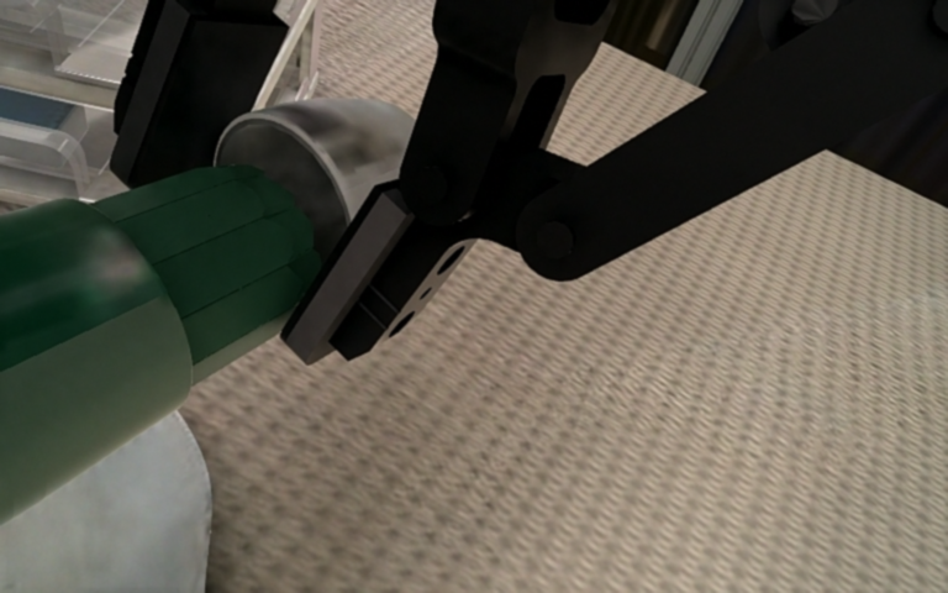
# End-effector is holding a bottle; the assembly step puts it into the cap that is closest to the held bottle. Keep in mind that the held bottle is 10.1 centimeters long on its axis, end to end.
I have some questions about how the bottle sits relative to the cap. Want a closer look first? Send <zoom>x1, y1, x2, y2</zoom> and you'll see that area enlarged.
<zoom>0, 0, 480, 480</zoom>
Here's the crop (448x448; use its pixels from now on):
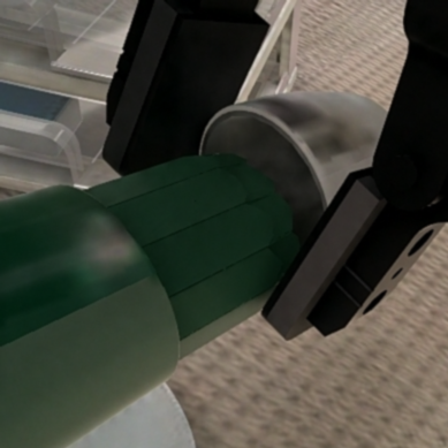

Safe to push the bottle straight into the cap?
Not yet. Shift the bottle 3.0 mm toward the top of the picture and 3.3 mm toward the viewer. Then guide it straight in.
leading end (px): (247, 223)
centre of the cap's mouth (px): (262, 200)
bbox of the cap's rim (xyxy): [204, 115, 326, 276]
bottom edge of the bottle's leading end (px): (281, 289)
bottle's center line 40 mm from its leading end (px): (56, 312)
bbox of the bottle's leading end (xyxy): [197, 151, 301, 289]
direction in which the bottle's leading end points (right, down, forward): [0.54, -0.41, 0.73]
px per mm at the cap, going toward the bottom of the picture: 5.0
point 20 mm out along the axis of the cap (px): (180, 236)
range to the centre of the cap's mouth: 13.7 cm

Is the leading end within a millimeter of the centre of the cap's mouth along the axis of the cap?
no
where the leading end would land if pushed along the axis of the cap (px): (260, 217)
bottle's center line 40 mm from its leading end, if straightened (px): (56, 312)
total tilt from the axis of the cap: 0.0 degrees
